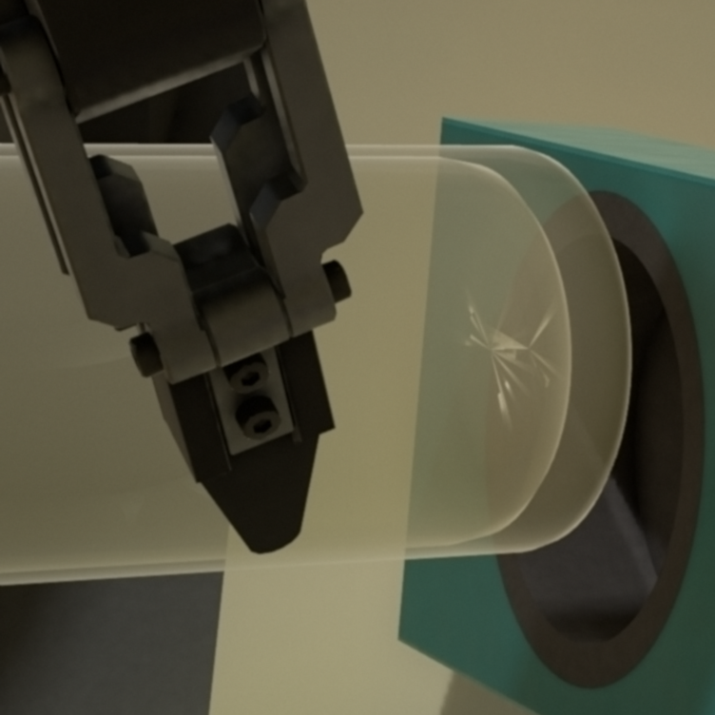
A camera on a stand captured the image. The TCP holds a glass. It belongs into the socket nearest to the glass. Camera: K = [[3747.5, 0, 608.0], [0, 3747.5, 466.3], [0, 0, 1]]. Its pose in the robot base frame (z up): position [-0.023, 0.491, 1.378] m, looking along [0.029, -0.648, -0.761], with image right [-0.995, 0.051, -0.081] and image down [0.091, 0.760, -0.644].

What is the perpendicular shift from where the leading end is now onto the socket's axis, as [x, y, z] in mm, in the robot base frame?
[-1.3, 14.2, -5.1]

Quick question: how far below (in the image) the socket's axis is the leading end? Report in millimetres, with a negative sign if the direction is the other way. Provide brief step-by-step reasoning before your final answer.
Leading end at (535,348), socket at (588,439)
Gap along the axis ≈ 6.5 mm
Pushed straight in, it lands at (573,349)
Its miss has a component of 89.5 px toward the top of the picture
Scale that way ≈ 6.48 px/mm
Offset = 89.5 / 6.48 = 13.8 mm
=> -13.8

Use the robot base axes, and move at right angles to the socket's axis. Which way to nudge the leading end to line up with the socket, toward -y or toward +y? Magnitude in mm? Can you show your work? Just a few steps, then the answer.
Move toward the bottom of the picture ≈ 13.8 mm, along [0.12, 0.75, -0.66]
Move away from the viewer ≈ -6.3 mm, along [0.47, -0.63, -0.63]
y: 13.8 × 0.75 + -6.3 × -0.63 = 14.3 mm
=> 14.3 mm +y

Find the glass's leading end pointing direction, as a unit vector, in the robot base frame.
[-0.83, -0.33, -0.44]

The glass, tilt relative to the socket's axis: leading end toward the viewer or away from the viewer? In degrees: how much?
6° away

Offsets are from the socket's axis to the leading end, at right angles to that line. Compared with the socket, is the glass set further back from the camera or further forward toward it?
Further back

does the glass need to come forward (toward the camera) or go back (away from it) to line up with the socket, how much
forward, 6.3 mm

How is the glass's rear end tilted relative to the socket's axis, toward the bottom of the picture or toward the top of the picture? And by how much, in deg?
3° down

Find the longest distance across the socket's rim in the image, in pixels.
410

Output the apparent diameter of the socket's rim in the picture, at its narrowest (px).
180

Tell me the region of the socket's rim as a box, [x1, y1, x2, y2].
[502, 234, 683, 644]

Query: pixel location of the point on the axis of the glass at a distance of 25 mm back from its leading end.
(392,352)

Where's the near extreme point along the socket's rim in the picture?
(683,444)

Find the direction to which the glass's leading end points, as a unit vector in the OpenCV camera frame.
[0.85, -0.04, 0.53]

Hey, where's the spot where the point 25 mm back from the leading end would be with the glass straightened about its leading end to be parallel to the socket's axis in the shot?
(385,343)

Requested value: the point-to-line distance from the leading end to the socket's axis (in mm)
15.2
